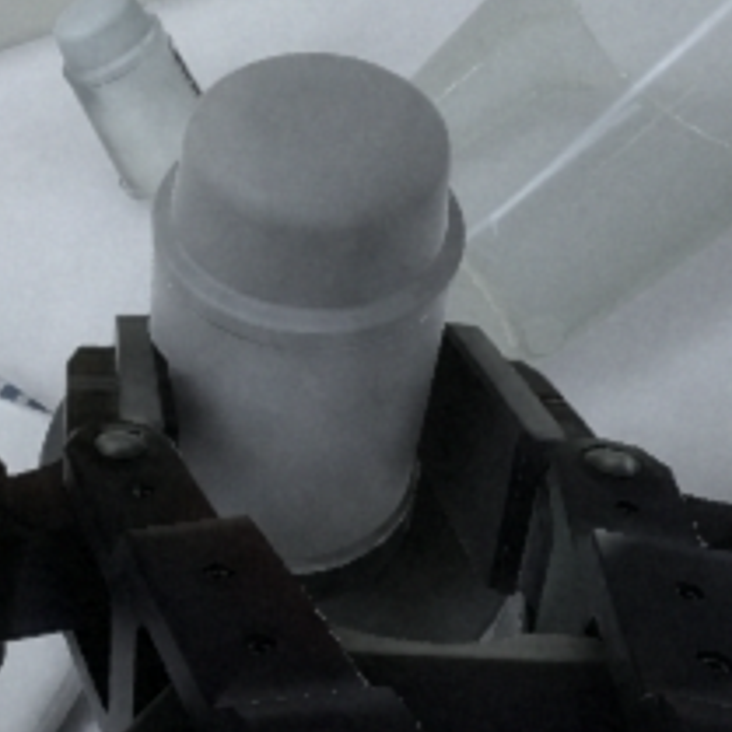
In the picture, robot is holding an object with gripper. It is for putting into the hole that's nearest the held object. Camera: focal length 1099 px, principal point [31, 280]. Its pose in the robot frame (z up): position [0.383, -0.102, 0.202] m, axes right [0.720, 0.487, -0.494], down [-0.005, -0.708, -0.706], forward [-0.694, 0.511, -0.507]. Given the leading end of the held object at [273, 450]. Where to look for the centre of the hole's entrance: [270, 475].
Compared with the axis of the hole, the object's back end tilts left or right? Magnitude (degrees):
Right, 3°

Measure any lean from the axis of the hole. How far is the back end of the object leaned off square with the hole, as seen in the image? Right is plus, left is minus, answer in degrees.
3°

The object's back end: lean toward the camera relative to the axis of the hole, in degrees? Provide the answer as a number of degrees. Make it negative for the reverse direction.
-1

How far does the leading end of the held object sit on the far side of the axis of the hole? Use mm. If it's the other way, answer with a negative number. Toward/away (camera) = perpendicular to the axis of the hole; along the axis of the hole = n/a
1

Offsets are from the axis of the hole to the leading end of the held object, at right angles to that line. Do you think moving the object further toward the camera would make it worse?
No

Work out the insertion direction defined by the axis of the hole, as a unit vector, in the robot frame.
[-0.42, 0.00, -0.91]

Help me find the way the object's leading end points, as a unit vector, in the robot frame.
[-0.46, -0.04, -0.89]
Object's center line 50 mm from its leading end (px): [305, 236]
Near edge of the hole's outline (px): [265, 606]
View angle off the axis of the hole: 30°
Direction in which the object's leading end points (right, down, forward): [0.08, 0.66, 0.75]
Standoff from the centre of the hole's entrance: 6 mm
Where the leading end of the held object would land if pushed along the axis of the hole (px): [272, 470]
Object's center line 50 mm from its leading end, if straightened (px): [281, 242]
